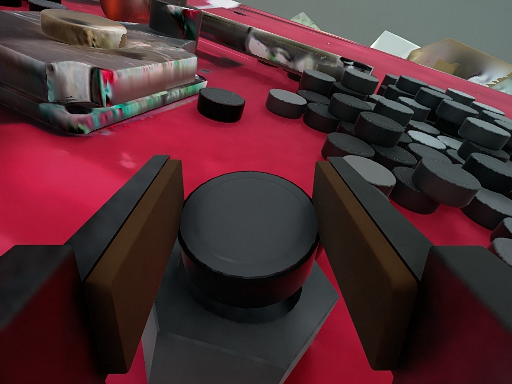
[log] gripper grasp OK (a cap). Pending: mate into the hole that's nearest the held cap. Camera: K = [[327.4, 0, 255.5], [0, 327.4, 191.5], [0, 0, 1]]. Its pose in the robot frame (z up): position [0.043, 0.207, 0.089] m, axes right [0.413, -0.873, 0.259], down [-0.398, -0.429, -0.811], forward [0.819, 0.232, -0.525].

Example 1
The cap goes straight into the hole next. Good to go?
Not yet. Swing the cap's top 10° to the right and 14° further from the camera, pivoting on its lower end. Then slide it straight in.
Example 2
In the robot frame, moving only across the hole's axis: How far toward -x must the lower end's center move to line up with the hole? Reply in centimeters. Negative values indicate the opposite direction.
0.0
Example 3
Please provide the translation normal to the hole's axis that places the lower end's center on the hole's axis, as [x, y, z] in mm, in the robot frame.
[-0.4, 0.2, 0.0]
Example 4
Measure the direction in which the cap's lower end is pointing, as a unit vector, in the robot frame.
[0.28, -0.12, -0.95]
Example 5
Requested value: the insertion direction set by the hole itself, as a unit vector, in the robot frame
[0.00, 0.00, -1.00]
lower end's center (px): [248, 250]
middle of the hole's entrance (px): [241, 266]
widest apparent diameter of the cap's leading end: 128 px
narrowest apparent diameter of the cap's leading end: 106 px
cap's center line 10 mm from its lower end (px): [249, 226]
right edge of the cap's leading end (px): [311, 265]
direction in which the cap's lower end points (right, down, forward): [-0.03, 0.71, 0.70]
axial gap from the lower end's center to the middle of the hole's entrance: 0.6 cm
